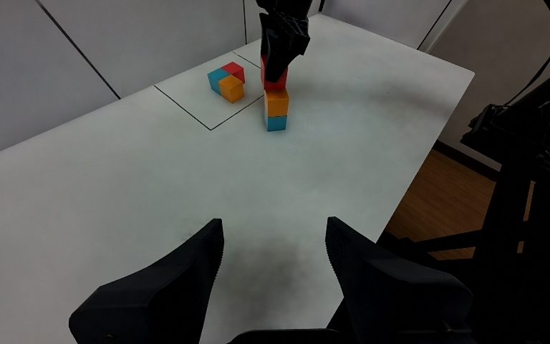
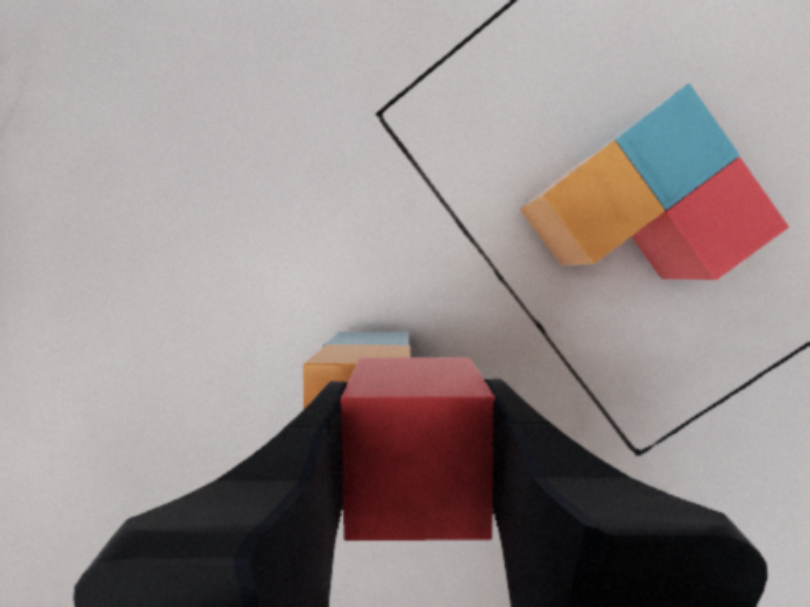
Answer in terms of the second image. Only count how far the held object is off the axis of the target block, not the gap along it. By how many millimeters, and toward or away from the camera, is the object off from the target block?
7.6 mm toward the camera.
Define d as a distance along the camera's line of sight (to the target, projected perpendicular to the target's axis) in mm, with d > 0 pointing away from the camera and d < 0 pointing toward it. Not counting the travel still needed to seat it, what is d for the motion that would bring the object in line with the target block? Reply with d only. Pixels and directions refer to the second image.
7.6
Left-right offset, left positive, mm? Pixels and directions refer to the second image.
-20.9 mm
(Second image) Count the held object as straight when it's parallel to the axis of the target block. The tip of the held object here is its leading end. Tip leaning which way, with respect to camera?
Toward the camera.
